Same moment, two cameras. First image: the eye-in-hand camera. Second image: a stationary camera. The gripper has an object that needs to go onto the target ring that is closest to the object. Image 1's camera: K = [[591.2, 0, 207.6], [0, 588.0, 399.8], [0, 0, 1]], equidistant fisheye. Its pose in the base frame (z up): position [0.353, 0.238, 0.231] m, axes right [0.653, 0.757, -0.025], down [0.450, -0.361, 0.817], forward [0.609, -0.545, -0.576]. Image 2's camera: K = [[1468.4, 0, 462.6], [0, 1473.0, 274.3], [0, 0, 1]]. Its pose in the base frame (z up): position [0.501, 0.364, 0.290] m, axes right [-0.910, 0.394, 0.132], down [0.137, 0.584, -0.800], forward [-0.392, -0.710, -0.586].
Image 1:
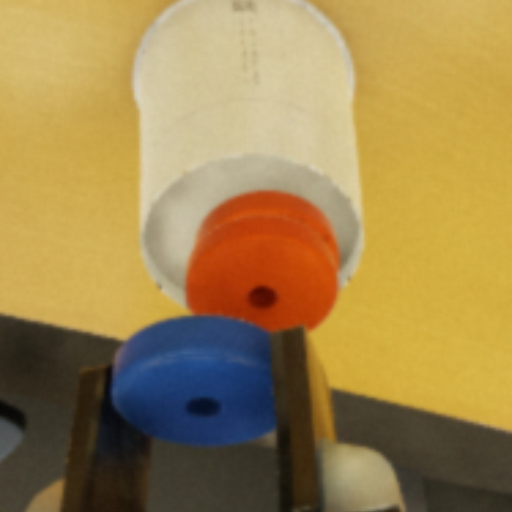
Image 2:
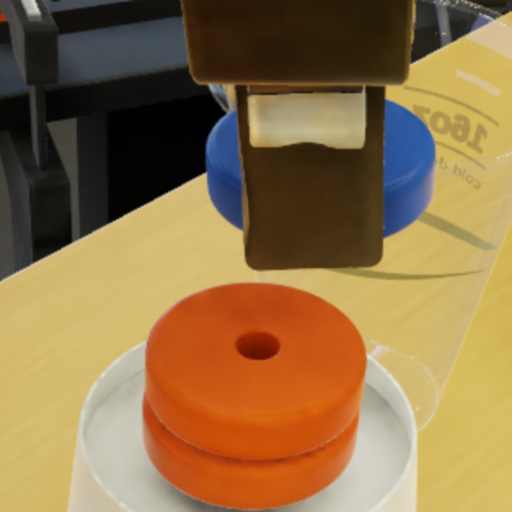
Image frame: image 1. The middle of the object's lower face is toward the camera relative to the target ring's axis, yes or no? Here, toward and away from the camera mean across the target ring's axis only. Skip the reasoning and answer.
yes

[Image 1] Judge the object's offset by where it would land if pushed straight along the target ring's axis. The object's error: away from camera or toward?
Toward the camera.
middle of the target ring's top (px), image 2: [258, 344]
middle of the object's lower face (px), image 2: [322, 190]
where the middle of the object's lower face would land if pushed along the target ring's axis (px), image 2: [311, 309]

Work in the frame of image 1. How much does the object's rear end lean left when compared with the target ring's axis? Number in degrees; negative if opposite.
0

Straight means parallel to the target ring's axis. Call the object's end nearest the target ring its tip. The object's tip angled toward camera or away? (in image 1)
toward
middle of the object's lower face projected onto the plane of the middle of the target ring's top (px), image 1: [207, 284]
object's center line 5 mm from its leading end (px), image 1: [204, 387]
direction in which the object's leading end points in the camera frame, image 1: [0.02, -0.86, 0.51]
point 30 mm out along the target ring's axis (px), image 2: [267, 197]
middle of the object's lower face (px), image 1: [204, 366]
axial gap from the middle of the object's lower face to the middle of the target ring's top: 25.1 mm
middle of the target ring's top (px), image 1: [262, 298]

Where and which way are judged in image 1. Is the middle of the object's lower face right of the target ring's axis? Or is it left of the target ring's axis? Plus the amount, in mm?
left, 12.9 mm

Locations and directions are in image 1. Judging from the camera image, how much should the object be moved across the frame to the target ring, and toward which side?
12.9 mm toward the right
